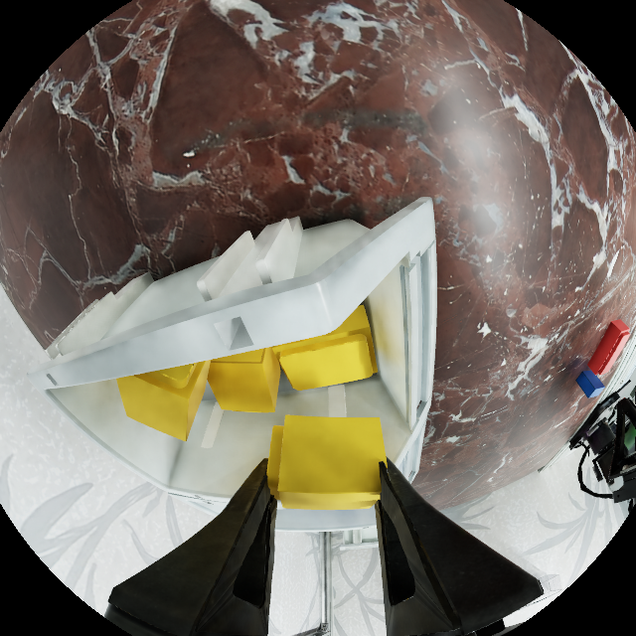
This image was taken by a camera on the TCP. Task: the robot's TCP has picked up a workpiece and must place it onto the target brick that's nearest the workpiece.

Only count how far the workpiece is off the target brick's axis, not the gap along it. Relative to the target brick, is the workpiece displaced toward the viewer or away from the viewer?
Away from the viewer

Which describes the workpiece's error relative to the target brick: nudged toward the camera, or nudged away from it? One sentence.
It's nudged away from the camera.

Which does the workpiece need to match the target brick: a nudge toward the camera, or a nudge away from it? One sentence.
It needs a nudge toward the camera.

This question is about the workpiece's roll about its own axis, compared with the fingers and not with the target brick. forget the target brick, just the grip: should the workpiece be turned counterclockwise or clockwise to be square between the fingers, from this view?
counterclockwise

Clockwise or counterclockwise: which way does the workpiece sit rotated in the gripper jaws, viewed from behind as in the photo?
Clockwise

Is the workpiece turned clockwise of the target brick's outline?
Yes.

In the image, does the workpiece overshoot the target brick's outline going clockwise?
Yes.

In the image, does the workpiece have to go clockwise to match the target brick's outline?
No.
